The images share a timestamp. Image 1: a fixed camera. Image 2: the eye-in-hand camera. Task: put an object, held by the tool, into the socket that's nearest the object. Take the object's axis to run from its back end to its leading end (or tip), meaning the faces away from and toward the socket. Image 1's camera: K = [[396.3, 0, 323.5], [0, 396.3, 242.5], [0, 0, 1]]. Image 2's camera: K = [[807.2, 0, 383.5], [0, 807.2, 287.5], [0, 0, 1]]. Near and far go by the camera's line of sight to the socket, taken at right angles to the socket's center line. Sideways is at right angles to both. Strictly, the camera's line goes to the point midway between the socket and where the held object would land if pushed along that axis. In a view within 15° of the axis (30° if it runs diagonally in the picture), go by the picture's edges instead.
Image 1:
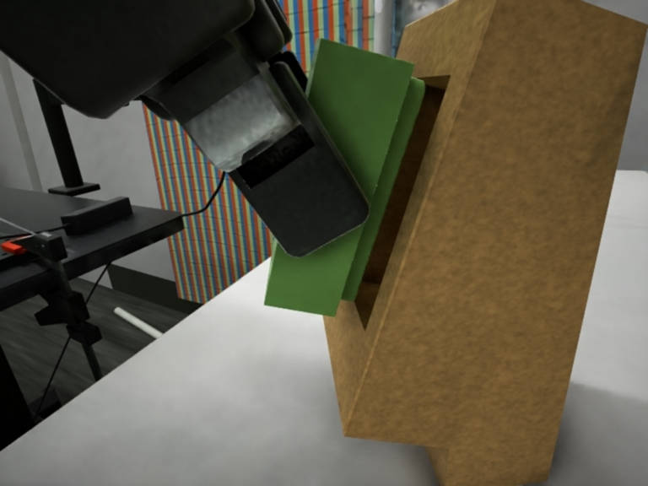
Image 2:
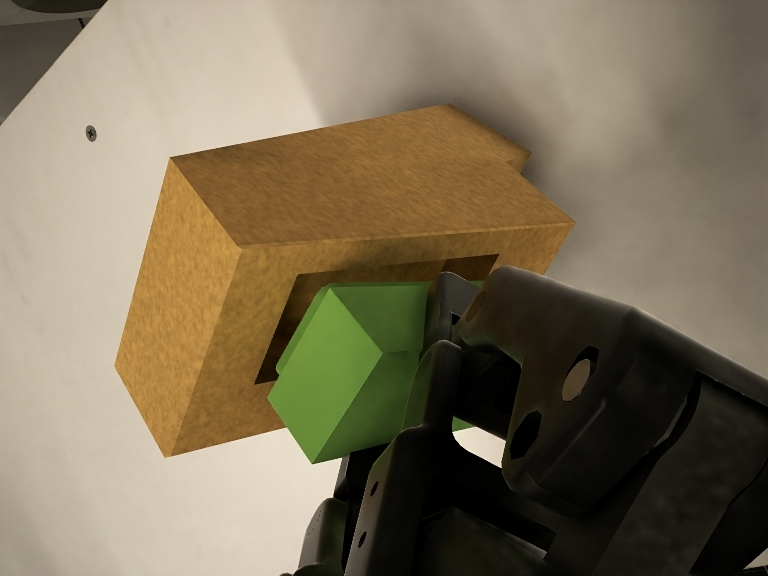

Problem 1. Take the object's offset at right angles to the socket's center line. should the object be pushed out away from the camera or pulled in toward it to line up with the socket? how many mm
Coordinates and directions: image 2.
pushed out away from the camera, 2.4 mm
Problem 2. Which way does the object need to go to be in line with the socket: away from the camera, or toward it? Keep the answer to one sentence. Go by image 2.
It needs to go away from the camera.
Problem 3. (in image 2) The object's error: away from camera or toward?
Toward the camera.
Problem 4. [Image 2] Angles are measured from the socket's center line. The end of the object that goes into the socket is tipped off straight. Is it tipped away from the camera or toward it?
toward
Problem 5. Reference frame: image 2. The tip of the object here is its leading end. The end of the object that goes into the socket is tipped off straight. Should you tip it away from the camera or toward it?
away
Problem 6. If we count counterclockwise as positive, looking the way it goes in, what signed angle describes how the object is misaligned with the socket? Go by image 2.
-6.8°
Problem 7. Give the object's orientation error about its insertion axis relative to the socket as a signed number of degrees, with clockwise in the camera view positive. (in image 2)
6.8°
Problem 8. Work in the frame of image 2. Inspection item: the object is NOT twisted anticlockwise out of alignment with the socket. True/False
True
